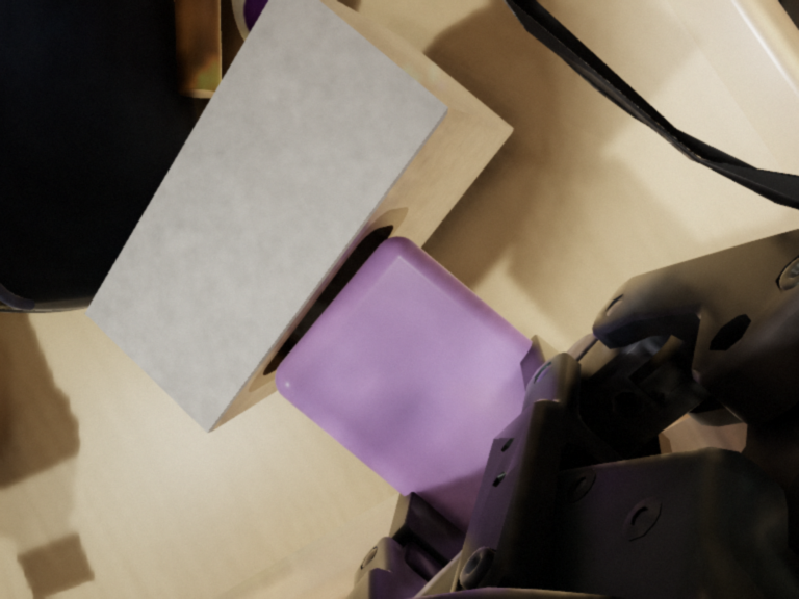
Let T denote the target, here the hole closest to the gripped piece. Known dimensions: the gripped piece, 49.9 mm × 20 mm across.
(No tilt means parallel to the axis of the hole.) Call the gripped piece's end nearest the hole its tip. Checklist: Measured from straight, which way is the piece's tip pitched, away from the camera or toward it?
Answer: The tip is pitched 10° toward the camera.
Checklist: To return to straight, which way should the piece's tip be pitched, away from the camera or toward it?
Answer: The tip should be pitched 10° away from the camera.
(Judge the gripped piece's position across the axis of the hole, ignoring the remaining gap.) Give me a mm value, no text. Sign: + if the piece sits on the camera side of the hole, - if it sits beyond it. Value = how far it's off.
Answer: 9
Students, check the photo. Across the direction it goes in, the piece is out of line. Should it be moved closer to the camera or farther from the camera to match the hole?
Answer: Farther
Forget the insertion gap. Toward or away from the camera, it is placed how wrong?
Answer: Too much toward the camera
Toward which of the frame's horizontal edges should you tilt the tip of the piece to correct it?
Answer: Toward the top edge
